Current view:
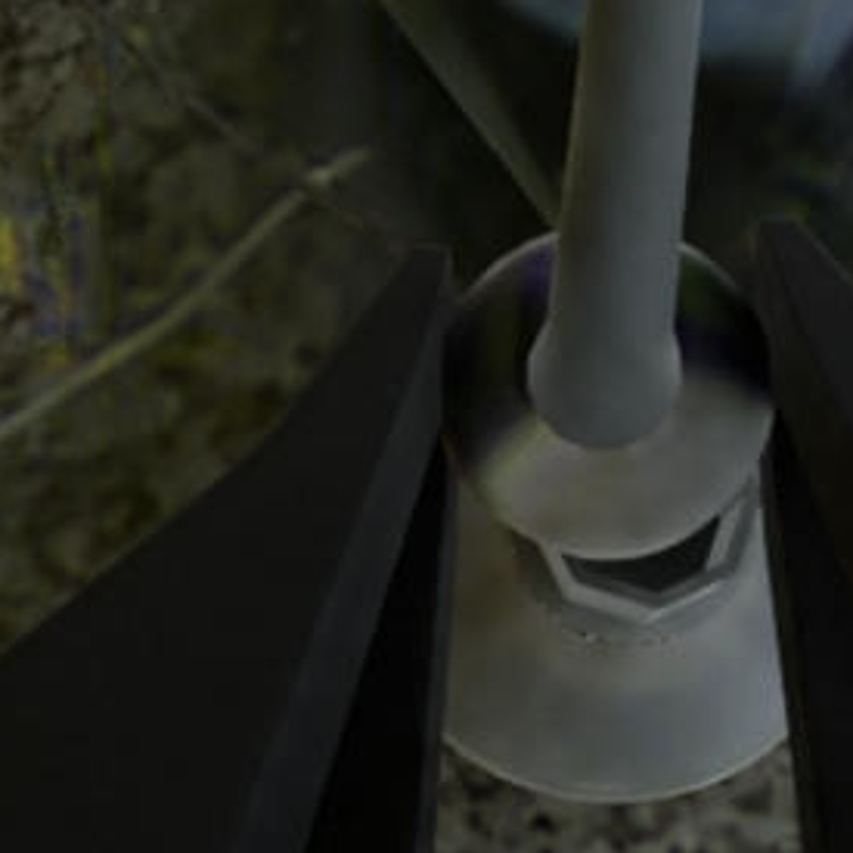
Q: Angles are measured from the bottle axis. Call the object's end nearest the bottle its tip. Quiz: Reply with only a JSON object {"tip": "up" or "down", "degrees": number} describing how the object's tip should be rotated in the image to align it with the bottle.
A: {"tip": "down", "degrees": 7}

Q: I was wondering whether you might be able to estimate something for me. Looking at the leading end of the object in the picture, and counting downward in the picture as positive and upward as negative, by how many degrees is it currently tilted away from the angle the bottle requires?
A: -7°

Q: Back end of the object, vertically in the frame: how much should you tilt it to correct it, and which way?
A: 7°, up

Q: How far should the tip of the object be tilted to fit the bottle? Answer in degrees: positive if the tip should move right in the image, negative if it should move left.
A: -5°

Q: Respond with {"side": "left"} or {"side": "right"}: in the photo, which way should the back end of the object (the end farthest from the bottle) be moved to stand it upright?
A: {"side": "right"}

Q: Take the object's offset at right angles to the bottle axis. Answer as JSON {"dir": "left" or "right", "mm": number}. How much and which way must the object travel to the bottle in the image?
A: {"dir": "right", "mm": 4.4}

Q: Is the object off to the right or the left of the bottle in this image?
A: The left

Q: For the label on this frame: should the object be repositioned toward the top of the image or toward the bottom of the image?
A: Bottom

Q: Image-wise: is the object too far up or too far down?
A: Too far up

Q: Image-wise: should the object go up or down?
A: Down
